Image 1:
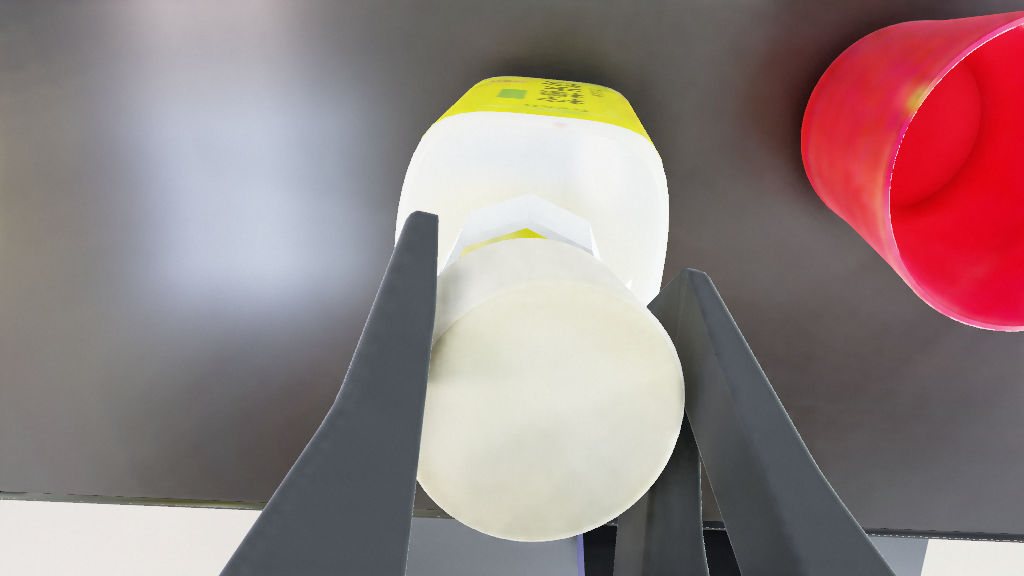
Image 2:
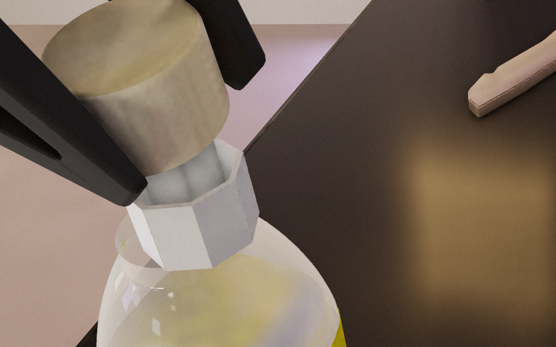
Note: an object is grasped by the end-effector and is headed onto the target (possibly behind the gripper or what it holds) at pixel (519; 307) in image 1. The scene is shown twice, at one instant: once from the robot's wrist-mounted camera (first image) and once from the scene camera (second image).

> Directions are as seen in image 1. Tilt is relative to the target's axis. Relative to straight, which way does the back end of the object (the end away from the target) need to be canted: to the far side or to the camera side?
Far side
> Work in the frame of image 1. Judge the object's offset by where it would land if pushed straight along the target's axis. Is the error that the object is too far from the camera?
Yes
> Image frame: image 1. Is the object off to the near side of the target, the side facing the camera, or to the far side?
far
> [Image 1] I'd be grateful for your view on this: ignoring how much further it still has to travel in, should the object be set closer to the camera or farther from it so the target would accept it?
closer
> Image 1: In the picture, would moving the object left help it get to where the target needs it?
Yes
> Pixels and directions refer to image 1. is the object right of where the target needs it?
yes
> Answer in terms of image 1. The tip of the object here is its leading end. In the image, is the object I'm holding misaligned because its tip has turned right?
No
